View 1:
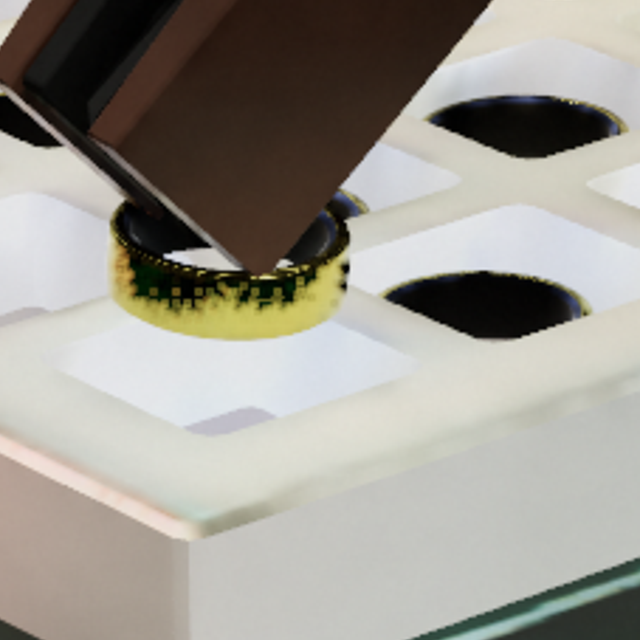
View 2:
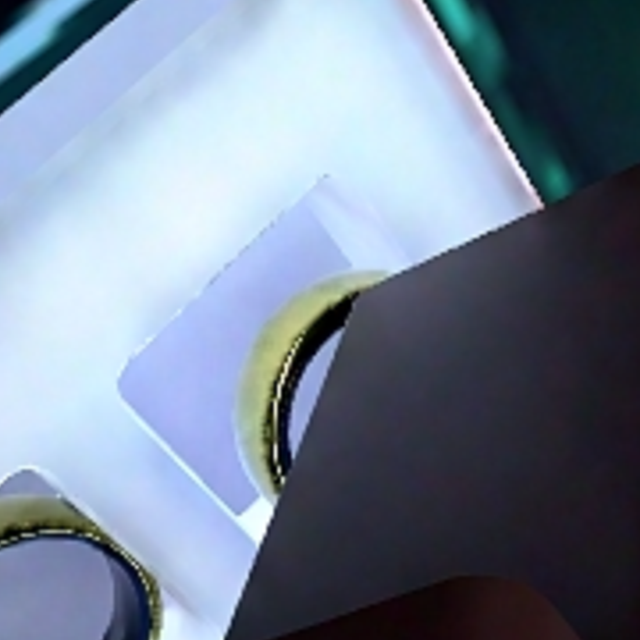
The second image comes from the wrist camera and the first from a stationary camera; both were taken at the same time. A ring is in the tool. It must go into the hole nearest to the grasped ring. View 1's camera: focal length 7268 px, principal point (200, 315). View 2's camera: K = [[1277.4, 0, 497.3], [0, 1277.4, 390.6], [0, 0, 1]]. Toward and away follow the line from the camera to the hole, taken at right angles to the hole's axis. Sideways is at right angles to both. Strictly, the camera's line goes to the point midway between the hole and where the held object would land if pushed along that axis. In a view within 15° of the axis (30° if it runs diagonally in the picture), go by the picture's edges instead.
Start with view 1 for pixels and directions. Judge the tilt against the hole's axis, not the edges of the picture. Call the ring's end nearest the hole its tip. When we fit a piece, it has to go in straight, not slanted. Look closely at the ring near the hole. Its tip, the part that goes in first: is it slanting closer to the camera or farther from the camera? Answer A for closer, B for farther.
B

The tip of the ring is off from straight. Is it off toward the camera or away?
away

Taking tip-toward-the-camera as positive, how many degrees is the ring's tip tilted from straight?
-2.8 degrees

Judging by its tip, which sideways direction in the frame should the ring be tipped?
Right
